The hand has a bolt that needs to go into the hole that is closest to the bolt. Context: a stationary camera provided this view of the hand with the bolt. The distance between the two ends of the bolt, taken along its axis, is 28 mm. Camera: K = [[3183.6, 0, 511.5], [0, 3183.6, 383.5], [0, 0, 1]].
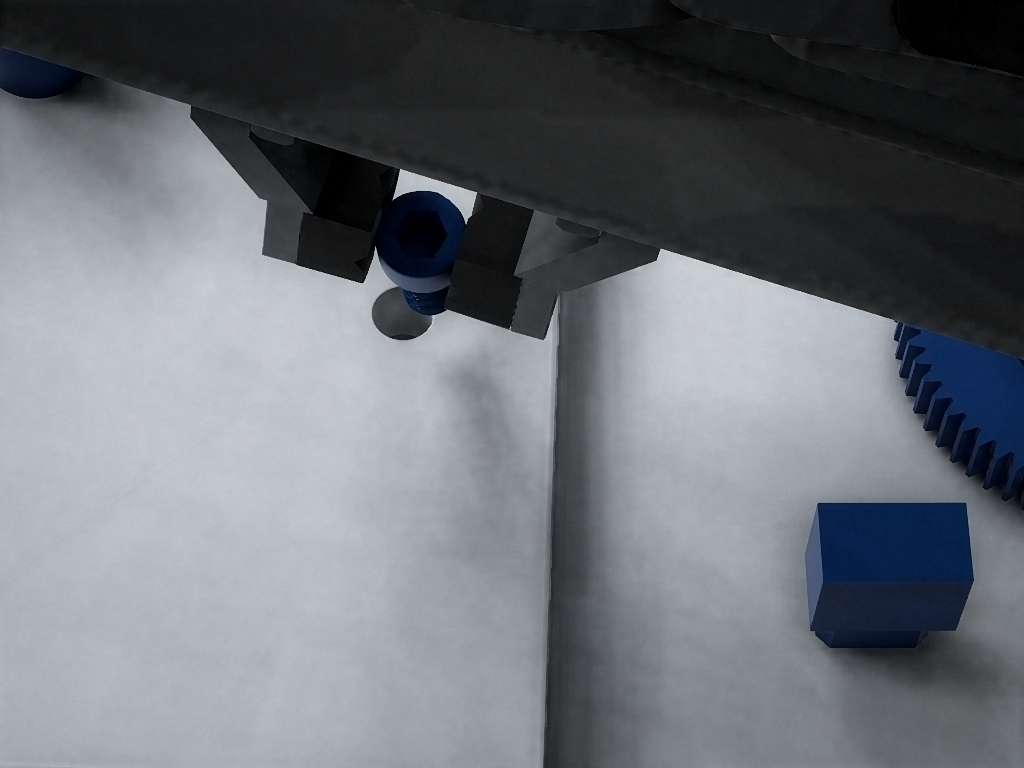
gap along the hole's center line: 9.2 mm
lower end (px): (430, 289)
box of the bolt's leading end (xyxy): [402, 262, 458, 316]
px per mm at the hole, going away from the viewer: 5.8
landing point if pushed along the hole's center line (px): (430, 321)
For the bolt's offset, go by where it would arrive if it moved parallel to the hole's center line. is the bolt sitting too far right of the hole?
yes
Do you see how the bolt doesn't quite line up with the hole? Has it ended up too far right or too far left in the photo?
It's ended up too far right.
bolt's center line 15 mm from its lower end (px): (425, 260)
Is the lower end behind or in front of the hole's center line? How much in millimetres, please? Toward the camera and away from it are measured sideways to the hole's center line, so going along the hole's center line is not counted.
1.4 mm in front
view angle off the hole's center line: 31 degrees
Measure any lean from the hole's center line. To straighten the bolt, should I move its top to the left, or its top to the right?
Top to the right
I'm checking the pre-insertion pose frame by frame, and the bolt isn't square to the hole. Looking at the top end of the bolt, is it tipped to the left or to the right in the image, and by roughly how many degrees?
To the left, about 3°
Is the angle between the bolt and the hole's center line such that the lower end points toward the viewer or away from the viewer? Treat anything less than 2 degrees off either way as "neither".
away
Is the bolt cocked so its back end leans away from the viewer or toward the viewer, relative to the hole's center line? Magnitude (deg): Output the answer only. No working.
16 degrees toward
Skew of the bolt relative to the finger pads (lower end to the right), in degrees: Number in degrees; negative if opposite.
5
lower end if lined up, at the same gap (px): (403, 280)
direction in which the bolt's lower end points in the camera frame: [0.03, 0.24, 0.97]
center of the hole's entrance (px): (403, 312)
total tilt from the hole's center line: 16 degrees
